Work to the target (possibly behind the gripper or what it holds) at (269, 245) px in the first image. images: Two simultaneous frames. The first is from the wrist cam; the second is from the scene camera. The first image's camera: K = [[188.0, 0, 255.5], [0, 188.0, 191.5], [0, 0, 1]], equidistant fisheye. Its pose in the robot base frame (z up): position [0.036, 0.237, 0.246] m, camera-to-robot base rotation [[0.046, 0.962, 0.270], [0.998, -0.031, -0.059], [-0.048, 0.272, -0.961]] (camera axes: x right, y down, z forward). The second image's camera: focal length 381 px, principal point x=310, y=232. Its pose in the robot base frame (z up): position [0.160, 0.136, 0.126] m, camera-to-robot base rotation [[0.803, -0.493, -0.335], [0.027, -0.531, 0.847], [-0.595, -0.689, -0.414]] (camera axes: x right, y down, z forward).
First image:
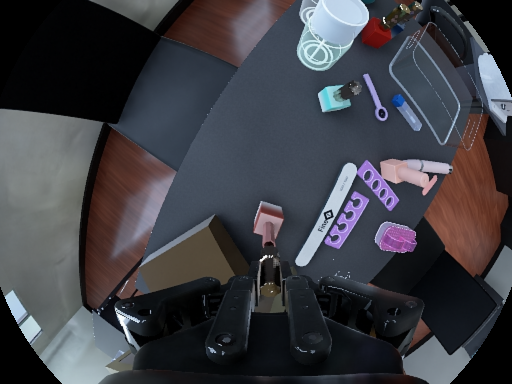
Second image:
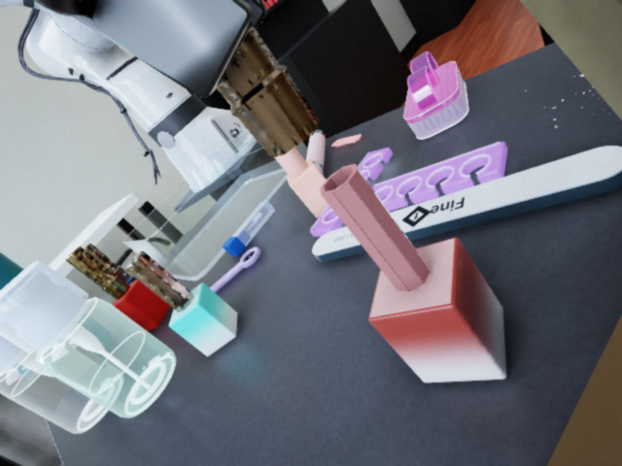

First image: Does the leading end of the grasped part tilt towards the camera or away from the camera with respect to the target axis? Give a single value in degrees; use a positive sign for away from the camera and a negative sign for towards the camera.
-1

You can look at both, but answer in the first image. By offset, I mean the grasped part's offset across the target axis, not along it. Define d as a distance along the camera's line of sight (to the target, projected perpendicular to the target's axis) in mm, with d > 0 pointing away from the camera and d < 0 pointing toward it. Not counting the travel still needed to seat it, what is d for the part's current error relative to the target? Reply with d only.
-2.8

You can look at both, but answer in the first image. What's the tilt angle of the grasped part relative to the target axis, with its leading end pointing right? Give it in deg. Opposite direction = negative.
0
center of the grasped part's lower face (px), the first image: x=269, y=252
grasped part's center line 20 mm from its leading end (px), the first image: x=270, y=266
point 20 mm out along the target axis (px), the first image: x=269, y=257
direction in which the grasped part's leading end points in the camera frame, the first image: [0.05, -0.29, 0.96]
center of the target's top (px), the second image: x=338, y=179
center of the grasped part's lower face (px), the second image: x=295, y=138
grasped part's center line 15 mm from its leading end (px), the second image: x=260, y=92
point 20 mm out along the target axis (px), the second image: x=295, y=123
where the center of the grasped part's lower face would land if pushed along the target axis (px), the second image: x=330, y=183
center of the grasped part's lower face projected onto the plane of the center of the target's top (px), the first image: x=269, y=243

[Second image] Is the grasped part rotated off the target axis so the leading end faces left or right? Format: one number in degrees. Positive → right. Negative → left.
-1
